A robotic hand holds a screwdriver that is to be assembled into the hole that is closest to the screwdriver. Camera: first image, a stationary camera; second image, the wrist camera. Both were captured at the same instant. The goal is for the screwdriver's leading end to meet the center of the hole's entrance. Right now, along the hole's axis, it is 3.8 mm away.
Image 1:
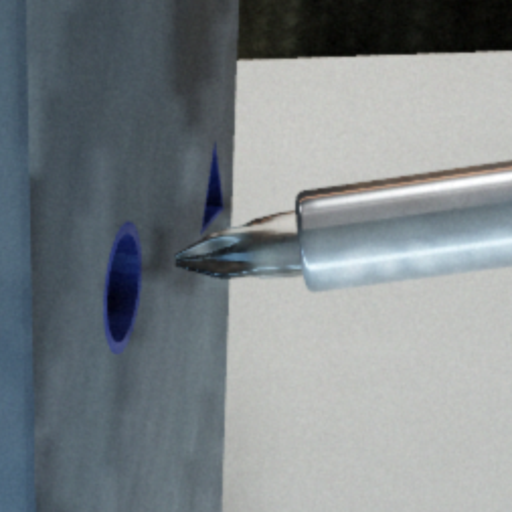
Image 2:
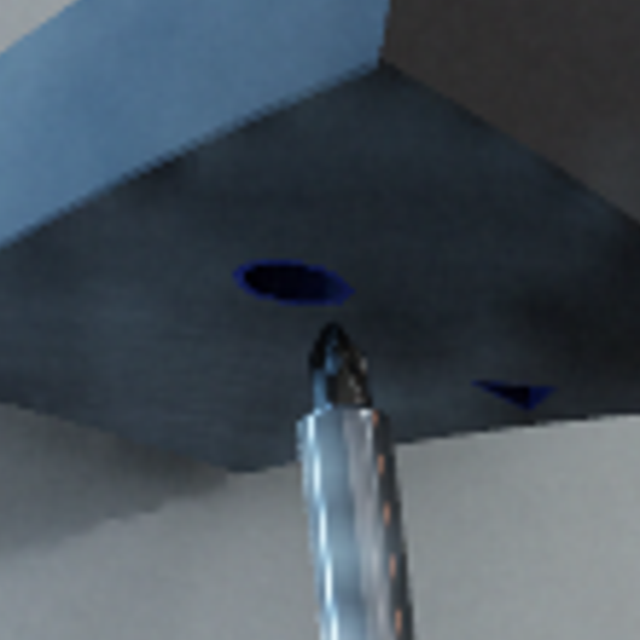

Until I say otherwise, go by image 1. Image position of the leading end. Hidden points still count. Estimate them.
[175, 260]
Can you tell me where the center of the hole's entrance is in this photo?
[123, 288]
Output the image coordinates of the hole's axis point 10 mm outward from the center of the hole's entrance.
[225, 298]
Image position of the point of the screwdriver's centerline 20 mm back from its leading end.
[385, 231]
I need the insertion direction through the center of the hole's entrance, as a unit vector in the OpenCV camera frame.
[-0.95, -0.13, 0.29]
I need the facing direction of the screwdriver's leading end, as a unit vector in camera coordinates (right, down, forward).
[-0.97, 0.10, 0.22]
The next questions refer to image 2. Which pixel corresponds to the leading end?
[332, 324]
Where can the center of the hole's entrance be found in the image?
[292, 283]
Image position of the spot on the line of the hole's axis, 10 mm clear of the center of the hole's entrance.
[279, 360]
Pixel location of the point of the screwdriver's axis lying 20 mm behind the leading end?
[351, 482]
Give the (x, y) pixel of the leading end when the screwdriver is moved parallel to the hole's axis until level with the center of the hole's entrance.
[336, 295]
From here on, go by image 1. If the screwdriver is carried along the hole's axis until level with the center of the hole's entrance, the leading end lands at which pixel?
[137, 257]
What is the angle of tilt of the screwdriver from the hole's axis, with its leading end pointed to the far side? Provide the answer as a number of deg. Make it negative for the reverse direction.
-5
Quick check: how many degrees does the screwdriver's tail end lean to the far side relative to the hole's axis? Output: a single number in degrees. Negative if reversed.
5
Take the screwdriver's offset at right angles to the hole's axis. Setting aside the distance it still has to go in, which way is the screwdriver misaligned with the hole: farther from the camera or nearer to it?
Farther
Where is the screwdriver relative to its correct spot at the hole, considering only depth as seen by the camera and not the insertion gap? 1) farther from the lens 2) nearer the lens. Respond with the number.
1
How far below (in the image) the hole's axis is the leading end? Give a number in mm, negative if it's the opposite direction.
-3
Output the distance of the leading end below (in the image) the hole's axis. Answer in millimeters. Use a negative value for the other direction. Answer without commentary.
-3
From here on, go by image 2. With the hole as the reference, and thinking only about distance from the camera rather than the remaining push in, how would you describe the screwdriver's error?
Further from the camera than the target
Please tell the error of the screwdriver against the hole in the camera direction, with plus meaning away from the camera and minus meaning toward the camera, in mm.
+1 mm
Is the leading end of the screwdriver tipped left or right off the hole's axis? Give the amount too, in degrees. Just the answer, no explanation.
14 degrees left
